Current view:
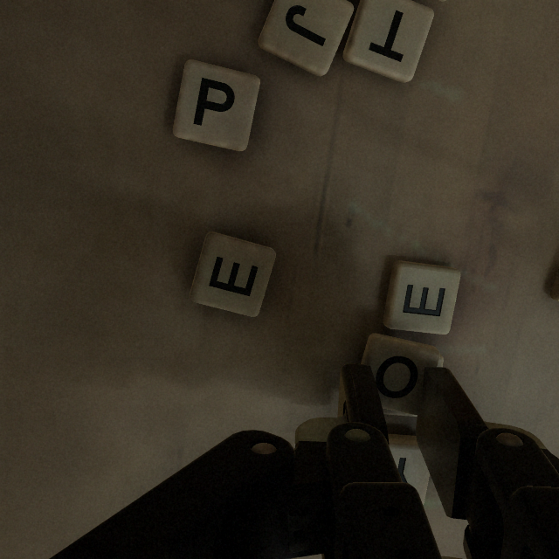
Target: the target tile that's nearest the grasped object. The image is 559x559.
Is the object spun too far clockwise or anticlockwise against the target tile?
clockwise

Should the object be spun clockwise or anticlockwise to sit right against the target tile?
anticlockwise

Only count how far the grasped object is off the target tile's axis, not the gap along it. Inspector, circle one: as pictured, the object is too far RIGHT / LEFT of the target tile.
Left

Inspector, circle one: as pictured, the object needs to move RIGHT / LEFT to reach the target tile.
Right

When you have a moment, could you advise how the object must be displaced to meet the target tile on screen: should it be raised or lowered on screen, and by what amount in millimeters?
Lowered, 6.8 mm

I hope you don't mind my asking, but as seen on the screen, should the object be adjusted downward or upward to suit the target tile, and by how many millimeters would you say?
Downward, 6.8 mm

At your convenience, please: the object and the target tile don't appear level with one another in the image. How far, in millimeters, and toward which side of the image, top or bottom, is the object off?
Toward the top, 6.8 mm

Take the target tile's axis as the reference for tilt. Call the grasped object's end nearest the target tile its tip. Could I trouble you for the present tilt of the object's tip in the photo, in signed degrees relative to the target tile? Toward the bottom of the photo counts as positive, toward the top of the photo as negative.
-4°

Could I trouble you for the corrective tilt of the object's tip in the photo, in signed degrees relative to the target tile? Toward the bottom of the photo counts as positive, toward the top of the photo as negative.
+4°

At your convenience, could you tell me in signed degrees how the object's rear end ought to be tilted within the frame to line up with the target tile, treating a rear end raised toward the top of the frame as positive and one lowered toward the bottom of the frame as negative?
+4°

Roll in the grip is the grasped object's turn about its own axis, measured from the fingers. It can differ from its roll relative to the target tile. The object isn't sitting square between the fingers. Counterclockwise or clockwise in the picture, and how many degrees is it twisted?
Clockwise, 11°

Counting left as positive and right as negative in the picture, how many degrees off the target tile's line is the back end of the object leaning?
7°
